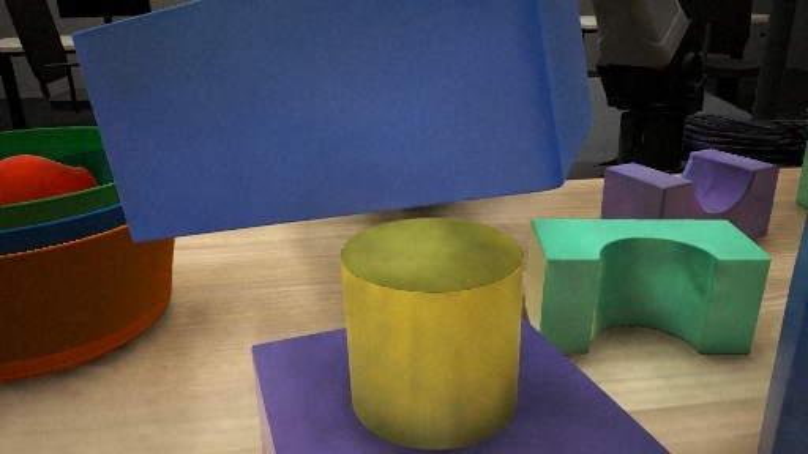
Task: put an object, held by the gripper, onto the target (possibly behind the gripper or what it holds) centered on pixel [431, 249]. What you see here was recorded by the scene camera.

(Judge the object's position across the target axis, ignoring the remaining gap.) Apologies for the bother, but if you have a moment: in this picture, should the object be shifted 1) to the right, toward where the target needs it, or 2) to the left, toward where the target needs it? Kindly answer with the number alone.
1
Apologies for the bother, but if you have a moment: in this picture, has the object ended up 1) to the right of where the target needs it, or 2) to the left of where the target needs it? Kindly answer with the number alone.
2
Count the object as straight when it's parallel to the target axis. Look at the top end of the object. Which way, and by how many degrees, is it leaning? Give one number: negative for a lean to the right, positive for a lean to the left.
+10°
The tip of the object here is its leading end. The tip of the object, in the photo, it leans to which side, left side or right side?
right
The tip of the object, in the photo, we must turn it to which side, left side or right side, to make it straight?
left
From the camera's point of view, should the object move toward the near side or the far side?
Toward the near side.
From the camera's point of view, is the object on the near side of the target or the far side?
The far side.
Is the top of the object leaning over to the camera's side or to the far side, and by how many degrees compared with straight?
To the far side, 8 degrees.
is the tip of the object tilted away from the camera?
no
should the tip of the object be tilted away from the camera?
yes
